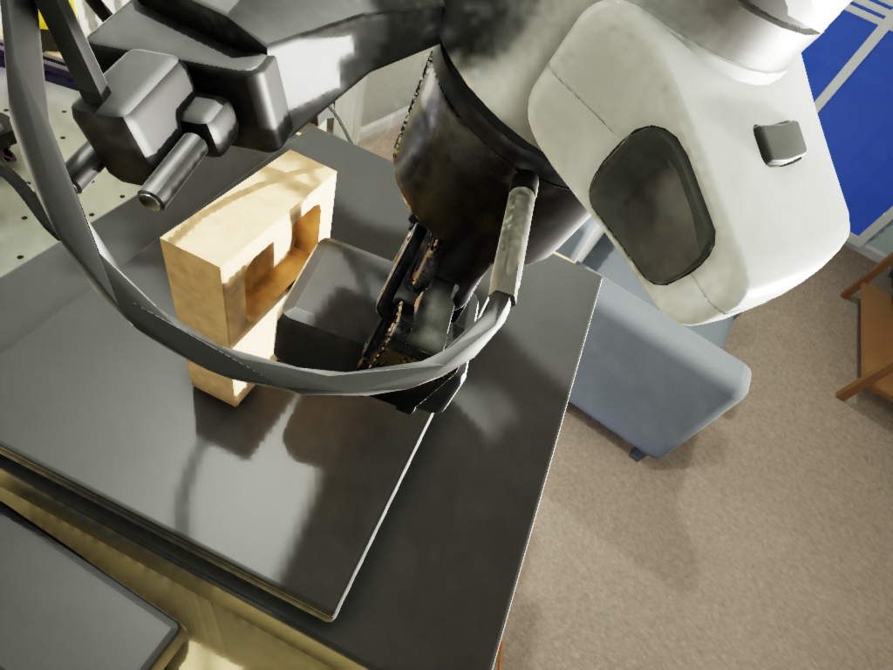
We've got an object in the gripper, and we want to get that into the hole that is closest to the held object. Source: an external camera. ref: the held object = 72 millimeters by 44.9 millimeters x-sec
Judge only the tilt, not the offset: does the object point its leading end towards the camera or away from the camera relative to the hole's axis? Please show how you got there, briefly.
Leading end at (294, 293)
30 mm back along its center line: (344, 312)
If it were straight, that would be at (341, 316)
The difference has a component of 2.6 px away from the camera
At about 0.46 px/mm, that's 2.6 / 0.46 = 5.7 mm
Its back end leans asin(5.7 / 30) = 11° that way, so its leading end points towards the camera
So: towards

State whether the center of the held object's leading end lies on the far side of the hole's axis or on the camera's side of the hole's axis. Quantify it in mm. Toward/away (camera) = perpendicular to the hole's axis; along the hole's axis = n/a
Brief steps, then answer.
Leading end at (294, 293), hole at (285, 261)
Gap along the axis ≈ 14.2 mm
Pushed straight in, it lands at (273, 283)
Its miss has a component of 1.4 px towards the camera
Scale that way ≈ 0.72 px/mm
Offset = 1.4 / 0.72 = 1.9 mm
So: camera's side, 1.9 mm

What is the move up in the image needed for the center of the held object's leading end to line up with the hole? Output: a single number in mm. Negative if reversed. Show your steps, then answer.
Leading end at (294, 293), hole at (285, 261)
Gap along the axis ≈ 14.2 mm
Pushed straight in, it lands at (273, 283)
Its miss has a component of 25.1 px down in the image
Scale that way ≈ 1.73 px/mm
Offset = 25.1 / 1.73 = 14.5 mm
So: 14.5
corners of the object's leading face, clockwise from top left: (317, 238), (310, 279), (270, 353), (275, 312)
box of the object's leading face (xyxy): [270, 238, 317, 353]
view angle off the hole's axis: 67 degrees
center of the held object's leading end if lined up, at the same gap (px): (307, 272)
